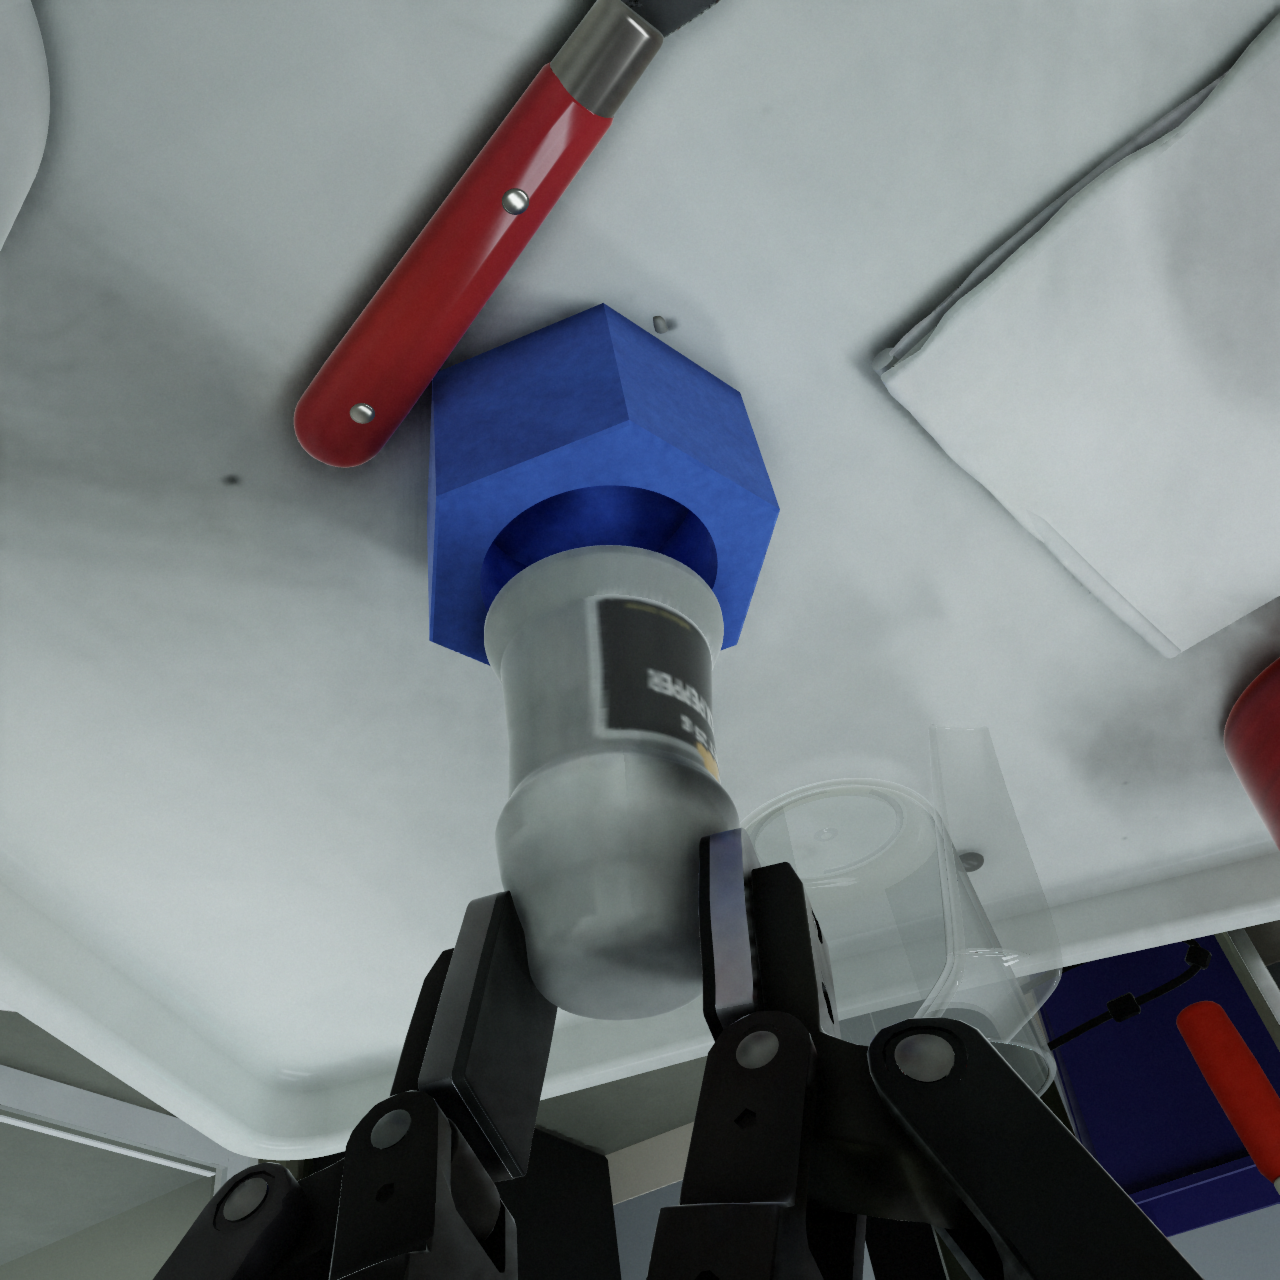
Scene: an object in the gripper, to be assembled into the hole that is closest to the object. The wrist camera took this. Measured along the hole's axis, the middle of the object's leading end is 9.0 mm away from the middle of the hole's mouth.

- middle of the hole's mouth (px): (600, 579)
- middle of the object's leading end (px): (604, 630)
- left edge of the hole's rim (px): (482, 598)
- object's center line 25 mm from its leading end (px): (611, 736)
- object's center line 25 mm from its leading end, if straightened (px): (621, 735)
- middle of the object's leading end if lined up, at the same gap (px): (605, 612)
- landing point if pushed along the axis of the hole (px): (598, 597)
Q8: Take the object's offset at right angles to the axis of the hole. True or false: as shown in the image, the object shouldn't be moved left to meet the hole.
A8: True
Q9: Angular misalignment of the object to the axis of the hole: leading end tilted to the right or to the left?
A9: right
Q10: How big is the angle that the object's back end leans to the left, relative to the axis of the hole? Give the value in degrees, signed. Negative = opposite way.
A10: 4
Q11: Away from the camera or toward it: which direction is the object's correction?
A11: Toward the camera.
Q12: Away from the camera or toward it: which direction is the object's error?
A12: Away from the camera.
